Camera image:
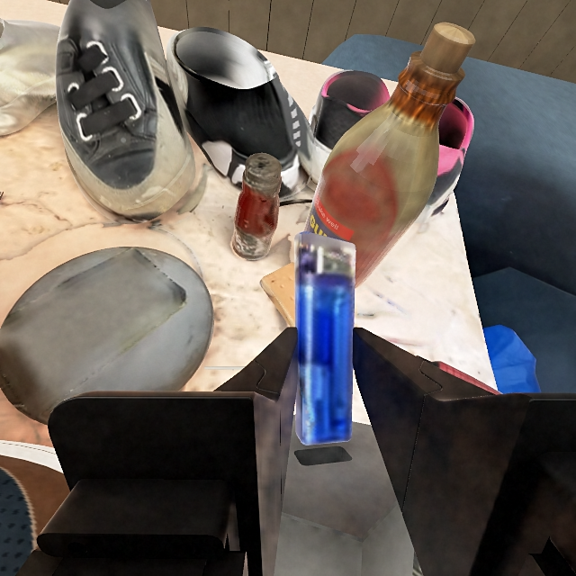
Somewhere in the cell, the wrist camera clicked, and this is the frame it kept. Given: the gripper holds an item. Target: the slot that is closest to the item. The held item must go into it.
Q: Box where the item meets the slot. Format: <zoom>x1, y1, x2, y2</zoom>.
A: <zoom>120, 140, 450, 470</zoom>
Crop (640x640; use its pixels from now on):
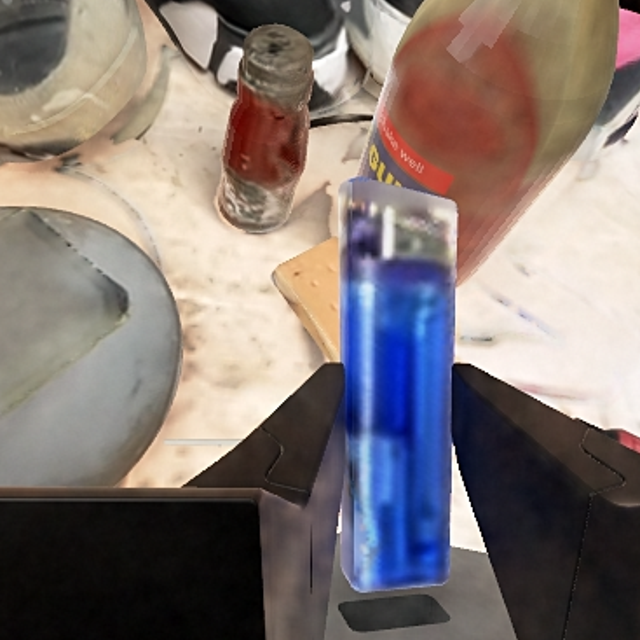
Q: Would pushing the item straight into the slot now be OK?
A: No. Roll the item 2° counterclockwise, as seen from its back end. Then push it straight in.
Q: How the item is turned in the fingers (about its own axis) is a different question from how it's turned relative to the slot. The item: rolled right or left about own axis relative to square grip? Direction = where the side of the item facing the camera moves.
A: right
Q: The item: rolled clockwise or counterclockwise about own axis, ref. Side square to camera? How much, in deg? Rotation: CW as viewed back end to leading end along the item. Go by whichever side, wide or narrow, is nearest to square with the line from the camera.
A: counterclockwise, 16°
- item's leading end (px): (394, 580)
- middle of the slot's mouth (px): (393, 612)
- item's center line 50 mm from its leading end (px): (396, 341)
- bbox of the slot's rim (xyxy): [337, 593, 450, 632]
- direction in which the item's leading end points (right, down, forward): [0.00, 1.00, 0.07]
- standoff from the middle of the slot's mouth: 7.4 mm
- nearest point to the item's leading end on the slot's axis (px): (394, 578)
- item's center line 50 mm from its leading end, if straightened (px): (403, 342)
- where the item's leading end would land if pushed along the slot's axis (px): (393, 613)
